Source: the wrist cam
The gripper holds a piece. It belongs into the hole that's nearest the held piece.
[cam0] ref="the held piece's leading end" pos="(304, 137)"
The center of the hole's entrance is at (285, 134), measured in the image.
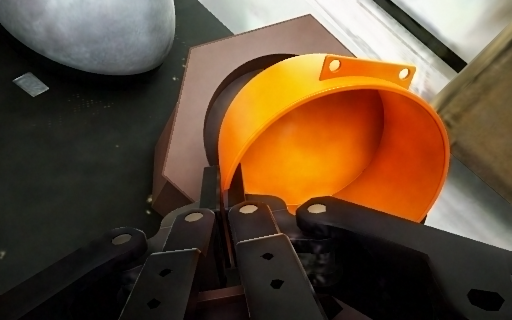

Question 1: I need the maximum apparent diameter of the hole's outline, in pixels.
164

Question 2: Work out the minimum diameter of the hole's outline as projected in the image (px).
160

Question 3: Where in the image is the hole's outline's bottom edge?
(286, 217)

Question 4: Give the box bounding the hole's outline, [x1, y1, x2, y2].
[203, 53, 364, 217]

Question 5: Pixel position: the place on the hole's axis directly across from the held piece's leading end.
(296, 128)

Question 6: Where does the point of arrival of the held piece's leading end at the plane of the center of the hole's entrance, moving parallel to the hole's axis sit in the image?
(292, 143)

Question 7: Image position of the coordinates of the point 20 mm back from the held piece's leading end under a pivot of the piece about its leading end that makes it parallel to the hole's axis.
(316, 132)

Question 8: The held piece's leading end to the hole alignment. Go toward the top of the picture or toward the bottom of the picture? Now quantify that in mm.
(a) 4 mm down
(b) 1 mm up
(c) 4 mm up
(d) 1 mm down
c

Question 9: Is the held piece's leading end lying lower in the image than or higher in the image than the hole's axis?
lower

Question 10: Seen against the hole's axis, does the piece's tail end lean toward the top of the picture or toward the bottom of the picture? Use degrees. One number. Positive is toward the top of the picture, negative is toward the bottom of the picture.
-34.8

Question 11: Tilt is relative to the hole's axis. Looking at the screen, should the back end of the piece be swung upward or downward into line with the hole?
upward

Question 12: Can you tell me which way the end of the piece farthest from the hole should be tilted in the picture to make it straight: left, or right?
Left

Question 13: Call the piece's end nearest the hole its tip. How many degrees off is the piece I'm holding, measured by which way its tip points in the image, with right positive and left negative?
-5.6°
